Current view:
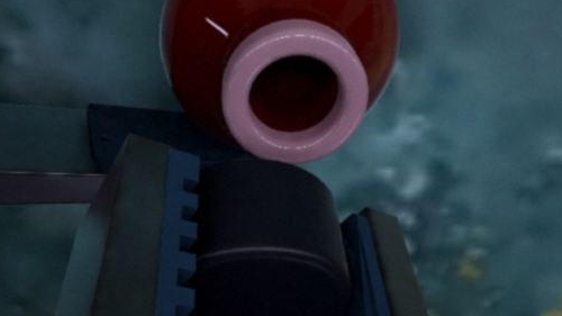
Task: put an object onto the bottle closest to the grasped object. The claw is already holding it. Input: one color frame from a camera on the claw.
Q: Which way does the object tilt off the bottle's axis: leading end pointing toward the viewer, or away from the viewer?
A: Toward
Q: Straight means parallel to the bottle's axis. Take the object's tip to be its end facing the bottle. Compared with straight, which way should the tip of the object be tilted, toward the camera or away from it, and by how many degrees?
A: Away from the camera, 14°
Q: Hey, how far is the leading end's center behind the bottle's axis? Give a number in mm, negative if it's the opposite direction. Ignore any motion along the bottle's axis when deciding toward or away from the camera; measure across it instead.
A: 13.7
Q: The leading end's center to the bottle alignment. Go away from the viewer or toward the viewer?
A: Toward
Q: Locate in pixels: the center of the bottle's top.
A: [295, 103]
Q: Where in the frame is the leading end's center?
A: [247, 218]
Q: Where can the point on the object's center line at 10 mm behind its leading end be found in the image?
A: [251, 280]
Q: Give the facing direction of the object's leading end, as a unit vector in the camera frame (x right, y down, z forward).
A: [-0.07, -0.67, 0.74]
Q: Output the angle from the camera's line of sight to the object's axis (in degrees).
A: 53
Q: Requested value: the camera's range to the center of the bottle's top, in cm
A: 7.7 cm
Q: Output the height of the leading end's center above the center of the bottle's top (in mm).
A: 7.5
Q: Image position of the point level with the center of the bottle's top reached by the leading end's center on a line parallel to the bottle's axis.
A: [246, 188]
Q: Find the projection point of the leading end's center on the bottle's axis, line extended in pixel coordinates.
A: [302, 127]
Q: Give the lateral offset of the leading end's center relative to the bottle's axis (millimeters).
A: 16.6
